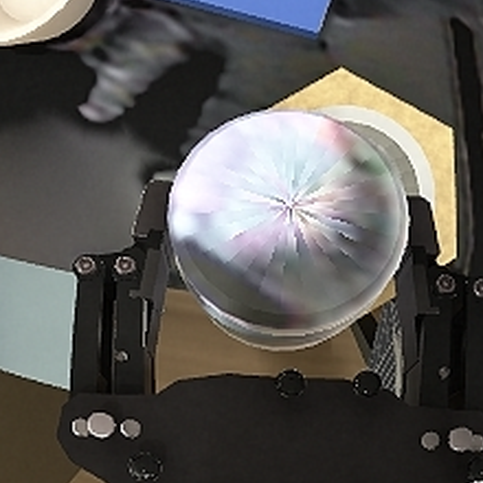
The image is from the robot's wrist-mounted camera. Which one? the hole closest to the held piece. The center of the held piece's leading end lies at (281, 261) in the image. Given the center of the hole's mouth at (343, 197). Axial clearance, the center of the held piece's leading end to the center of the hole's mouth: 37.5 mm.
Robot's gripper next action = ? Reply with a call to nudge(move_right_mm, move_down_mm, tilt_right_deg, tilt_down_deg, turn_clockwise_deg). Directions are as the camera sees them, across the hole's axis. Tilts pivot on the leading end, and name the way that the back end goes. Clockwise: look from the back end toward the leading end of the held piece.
nudge(23.7, -20.9, -4, 24, 0)
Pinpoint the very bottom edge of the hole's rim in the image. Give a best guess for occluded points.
(343, 273)
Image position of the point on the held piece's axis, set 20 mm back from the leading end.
(284, 243)
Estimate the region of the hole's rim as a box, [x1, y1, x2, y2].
[265, 121, 419, 273]
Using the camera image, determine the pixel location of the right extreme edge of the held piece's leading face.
(372, 261)
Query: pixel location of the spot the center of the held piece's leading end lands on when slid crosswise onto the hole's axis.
(353, 198)
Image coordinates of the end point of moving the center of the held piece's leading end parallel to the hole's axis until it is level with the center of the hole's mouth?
(284, 249)
